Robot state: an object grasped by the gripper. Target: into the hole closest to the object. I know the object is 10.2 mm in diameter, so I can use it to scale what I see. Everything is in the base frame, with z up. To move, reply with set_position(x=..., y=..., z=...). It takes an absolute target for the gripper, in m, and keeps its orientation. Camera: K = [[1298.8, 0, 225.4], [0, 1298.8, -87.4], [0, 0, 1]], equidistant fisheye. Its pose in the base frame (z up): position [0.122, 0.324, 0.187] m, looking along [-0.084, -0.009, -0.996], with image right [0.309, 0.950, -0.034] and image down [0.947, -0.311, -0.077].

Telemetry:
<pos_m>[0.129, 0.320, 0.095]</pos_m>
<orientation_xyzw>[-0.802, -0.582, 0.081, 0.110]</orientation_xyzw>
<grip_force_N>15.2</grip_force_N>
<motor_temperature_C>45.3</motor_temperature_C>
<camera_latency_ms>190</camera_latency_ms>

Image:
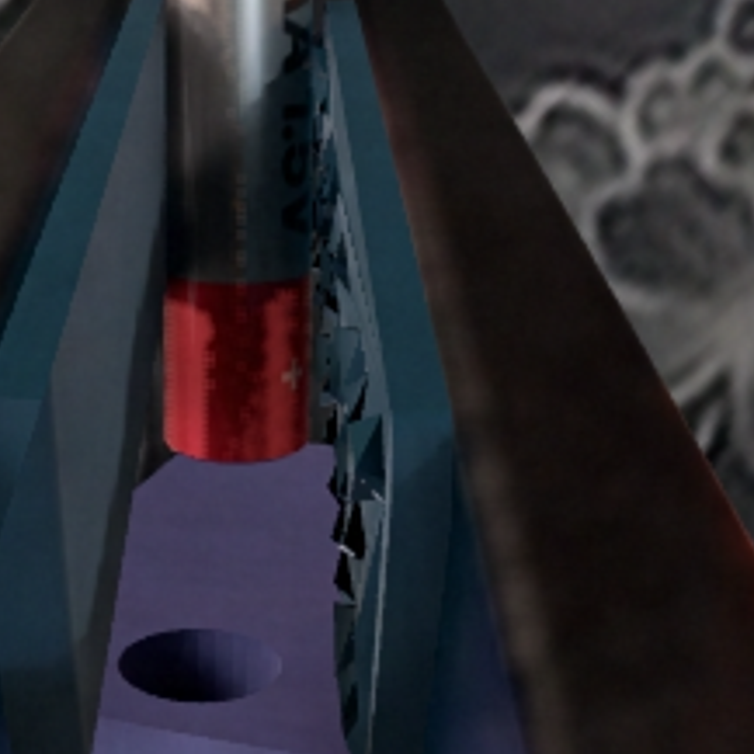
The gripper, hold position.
set_position(x=0.129, y=0.320, z=0.095)
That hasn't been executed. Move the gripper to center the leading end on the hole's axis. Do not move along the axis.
set_position(x=0.128, y=0.318, z=0.104)
